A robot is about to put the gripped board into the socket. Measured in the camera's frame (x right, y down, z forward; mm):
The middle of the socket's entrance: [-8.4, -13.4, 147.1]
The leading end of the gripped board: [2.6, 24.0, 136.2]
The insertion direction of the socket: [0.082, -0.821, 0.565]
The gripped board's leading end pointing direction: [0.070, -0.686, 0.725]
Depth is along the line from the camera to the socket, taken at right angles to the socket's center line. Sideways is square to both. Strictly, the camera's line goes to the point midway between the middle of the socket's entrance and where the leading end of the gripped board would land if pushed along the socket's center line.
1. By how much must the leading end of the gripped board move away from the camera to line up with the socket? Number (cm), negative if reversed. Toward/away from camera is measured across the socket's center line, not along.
-1.11
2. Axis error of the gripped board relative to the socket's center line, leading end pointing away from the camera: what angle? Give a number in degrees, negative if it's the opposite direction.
+12.0
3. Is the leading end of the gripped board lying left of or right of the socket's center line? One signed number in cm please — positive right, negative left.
+1.50
